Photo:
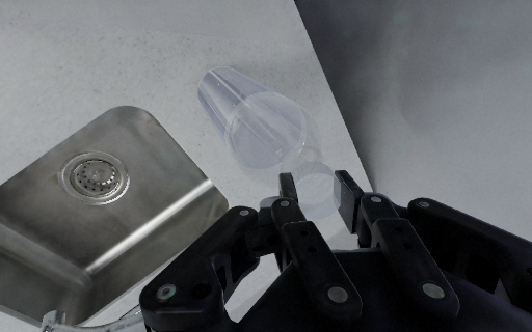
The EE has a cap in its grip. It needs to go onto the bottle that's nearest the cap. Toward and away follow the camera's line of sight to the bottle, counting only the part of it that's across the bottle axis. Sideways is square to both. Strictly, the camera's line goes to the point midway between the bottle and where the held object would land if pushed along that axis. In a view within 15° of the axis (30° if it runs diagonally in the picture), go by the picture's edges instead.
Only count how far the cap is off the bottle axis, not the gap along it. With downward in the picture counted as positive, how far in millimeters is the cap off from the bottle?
+3 mm

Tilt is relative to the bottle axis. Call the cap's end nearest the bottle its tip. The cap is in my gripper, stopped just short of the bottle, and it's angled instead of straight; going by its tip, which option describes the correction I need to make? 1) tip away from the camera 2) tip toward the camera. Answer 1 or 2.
2
